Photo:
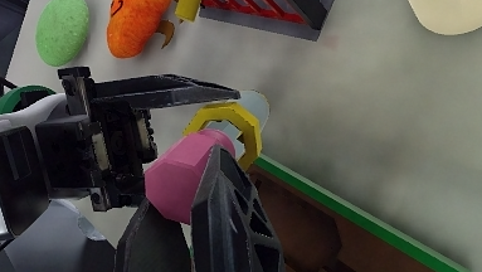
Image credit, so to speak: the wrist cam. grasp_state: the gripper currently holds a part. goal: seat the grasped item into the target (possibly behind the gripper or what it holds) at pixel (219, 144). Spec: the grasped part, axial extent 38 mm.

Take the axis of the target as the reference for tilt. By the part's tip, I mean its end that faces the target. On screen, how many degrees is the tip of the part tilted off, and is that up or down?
9°, up
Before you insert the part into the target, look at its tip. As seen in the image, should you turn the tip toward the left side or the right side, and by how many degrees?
The left side, 6 degrees
